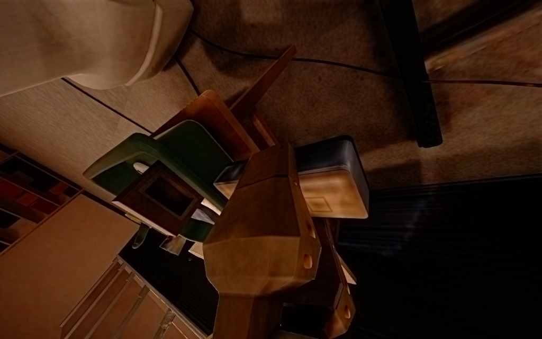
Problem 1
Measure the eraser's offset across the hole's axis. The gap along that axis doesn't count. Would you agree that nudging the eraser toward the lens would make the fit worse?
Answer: No
